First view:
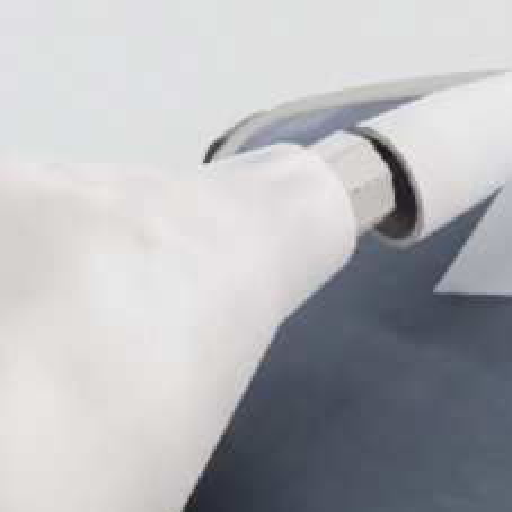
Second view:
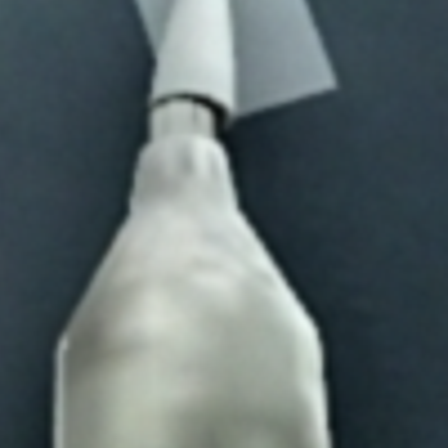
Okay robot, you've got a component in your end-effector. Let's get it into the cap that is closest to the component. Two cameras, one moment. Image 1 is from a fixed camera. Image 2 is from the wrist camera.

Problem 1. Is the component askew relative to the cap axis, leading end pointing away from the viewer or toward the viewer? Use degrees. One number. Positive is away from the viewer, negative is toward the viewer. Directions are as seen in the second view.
2
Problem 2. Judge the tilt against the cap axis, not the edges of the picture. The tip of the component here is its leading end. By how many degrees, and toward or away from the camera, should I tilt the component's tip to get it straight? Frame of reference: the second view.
2 degrees, toward the camera.
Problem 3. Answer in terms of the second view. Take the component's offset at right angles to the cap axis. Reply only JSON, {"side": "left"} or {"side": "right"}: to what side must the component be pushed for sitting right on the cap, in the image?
{"side": "right"}
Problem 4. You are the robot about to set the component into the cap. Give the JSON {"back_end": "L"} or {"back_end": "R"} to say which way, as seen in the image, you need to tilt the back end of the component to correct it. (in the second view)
{"back_end": "L"}
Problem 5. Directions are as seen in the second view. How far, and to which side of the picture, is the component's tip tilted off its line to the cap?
6° to the left
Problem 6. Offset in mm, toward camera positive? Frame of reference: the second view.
1.4 mm
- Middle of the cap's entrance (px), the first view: [379, 187]
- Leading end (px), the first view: [359, 177]
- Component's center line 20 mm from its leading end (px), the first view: [236, 246]
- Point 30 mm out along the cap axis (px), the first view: [175, 292]
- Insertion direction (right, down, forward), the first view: [0.70, -0.47, 0.53]
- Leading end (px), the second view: [181, 117]
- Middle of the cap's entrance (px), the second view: [190, 115]
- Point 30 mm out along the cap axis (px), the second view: [177, 259]
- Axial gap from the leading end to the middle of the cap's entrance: 1.5 mm
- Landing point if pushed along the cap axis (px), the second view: [181, 111]
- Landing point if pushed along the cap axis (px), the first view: [368, 173]
